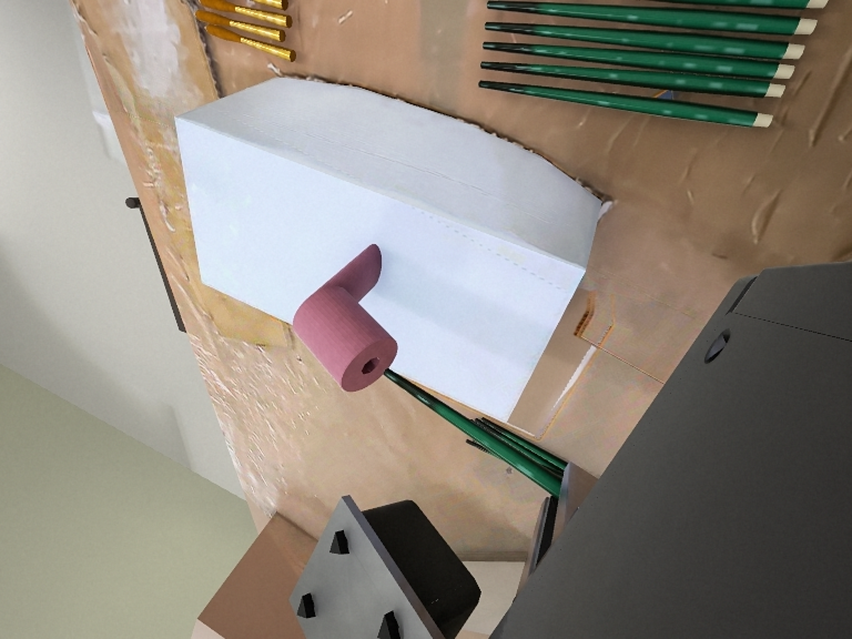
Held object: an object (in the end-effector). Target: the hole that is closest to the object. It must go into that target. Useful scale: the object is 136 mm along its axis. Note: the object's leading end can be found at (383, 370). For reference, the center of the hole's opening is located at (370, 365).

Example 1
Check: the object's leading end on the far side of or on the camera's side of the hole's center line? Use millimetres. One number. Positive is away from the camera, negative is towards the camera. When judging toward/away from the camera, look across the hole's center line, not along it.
2.3
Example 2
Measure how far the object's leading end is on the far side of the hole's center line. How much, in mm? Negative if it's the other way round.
2.3
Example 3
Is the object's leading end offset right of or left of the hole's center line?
Right
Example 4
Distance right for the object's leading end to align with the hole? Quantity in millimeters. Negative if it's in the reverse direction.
-2.7
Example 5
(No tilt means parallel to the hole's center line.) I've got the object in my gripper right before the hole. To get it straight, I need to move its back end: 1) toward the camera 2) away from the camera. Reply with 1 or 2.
1
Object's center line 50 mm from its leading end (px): (490, 442)
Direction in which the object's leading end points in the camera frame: [-0.82, -0.49, 0.30]
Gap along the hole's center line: 4.4 mm
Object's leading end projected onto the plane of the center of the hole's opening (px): (377, 363)
